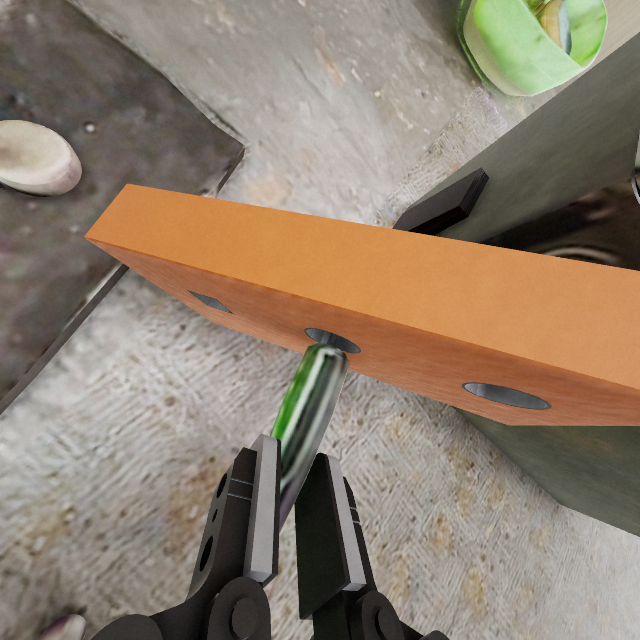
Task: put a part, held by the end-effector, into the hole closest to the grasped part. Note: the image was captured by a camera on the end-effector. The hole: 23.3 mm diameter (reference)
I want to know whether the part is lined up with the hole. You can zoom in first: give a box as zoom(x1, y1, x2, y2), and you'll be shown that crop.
zoom(220, 300, 410, 490)
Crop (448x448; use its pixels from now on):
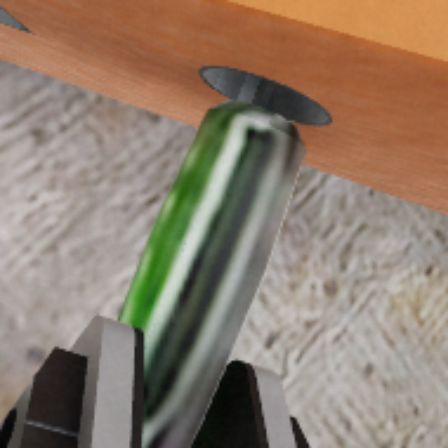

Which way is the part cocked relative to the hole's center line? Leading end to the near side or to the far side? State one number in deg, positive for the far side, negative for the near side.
-1

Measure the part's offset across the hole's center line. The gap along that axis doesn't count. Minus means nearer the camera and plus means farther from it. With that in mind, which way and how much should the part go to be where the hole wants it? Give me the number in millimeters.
-3 mm

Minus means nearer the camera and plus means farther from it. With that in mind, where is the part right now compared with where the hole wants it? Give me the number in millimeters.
+3 mm

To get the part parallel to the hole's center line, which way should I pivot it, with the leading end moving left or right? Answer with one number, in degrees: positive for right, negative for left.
-1

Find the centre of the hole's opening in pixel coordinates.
(264,97)

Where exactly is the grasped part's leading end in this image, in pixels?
(261,116)

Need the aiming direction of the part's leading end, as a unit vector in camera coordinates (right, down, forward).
[0.38, -0.88, 0.29]

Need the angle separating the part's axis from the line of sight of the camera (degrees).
79

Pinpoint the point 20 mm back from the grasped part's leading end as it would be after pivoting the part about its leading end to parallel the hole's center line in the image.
(222,222)

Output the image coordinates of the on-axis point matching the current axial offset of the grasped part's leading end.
(258,111)

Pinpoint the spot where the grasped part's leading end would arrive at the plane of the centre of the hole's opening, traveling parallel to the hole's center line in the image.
(266,102)
